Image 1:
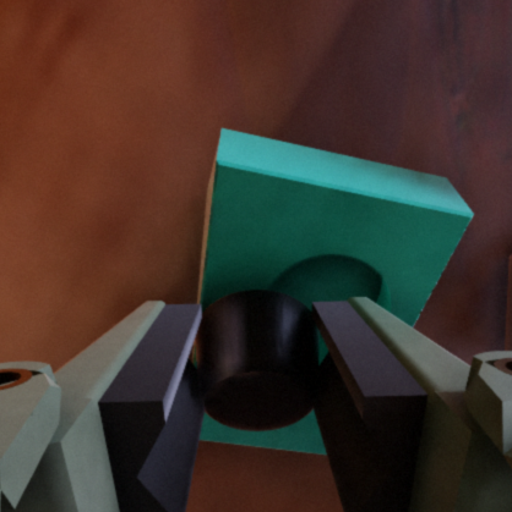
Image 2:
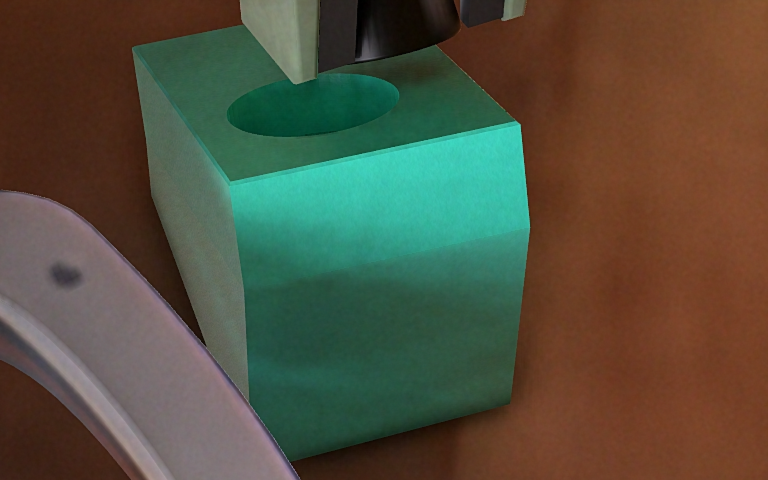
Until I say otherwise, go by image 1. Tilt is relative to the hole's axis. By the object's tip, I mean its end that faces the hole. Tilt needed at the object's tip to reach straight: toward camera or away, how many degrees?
Away, 11°
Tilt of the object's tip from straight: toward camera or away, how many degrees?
Toward, 11°
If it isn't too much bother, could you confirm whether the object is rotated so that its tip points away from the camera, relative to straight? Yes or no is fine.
No
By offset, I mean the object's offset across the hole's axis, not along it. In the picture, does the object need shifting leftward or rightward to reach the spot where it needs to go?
It needs shifting rightward.
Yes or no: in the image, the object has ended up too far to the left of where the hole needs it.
Yes
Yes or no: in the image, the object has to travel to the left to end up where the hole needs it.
No
